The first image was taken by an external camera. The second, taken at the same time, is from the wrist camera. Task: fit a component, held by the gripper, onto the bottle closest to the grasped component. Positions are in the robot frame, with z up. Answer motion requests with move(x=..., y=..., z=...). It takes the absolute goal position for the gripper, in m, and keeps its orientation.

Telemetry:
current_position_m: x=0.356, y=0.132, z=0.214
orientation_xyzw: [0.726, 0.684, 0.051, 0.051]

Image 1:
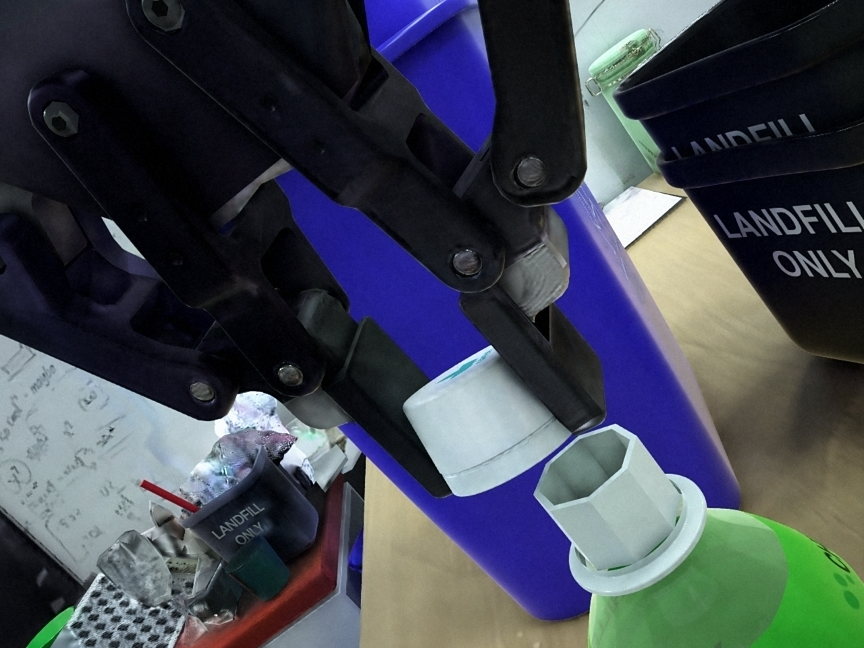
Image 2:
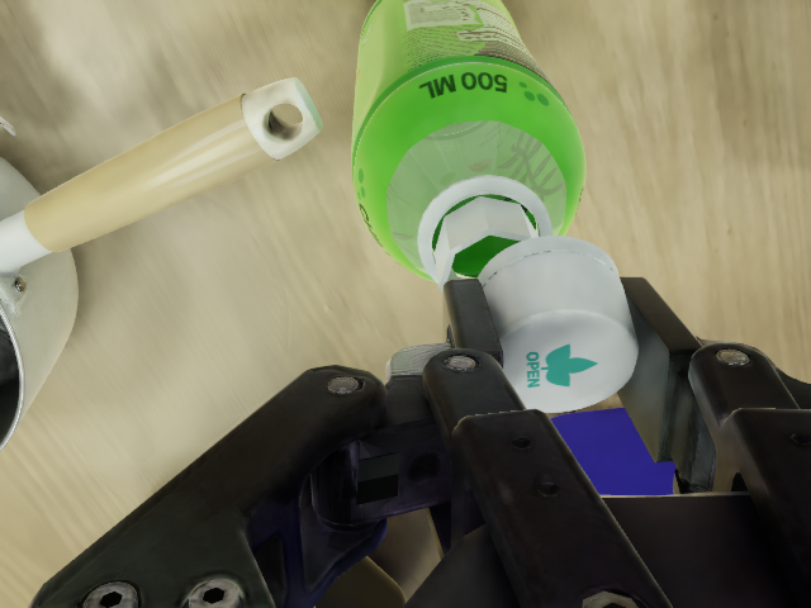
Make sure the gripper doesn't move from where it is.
move(x=0.356, y=0.132, z=0.214)
